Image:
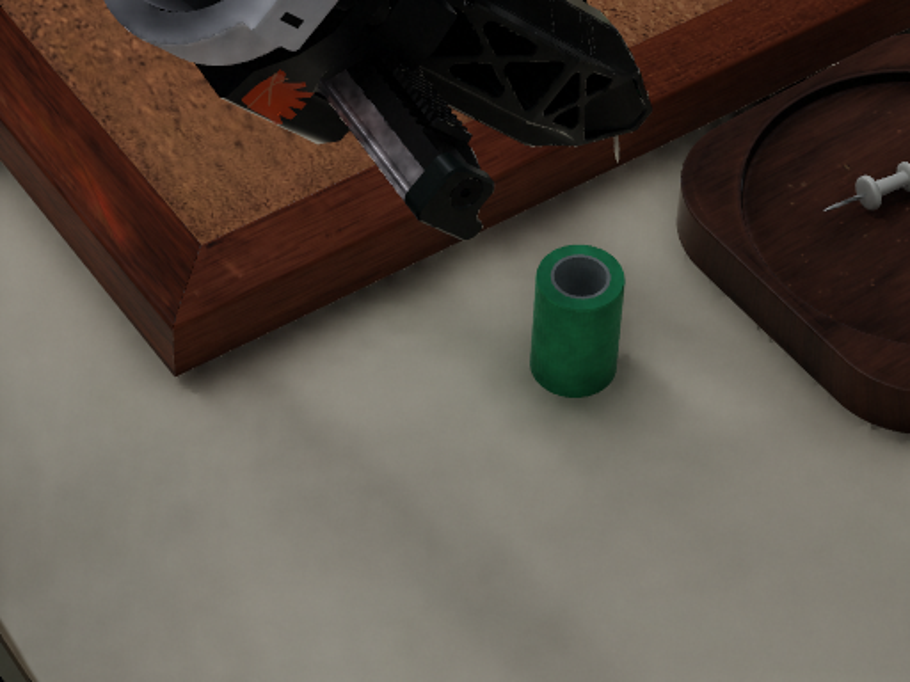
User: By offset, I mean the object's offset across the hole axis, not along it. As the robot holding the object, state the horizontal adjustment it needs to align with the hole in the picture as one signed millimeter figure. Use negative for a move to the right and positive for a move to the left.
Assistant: +6 mm
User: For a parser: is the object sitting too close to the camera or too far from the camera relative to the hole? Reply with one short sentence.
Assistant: It is too far from the camera.
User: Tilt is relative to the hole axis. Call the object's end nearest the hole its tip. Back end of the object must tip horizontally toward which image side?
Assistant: Right
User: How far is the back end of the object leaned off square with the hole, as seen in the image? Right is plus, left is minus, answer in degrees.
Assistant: -6°
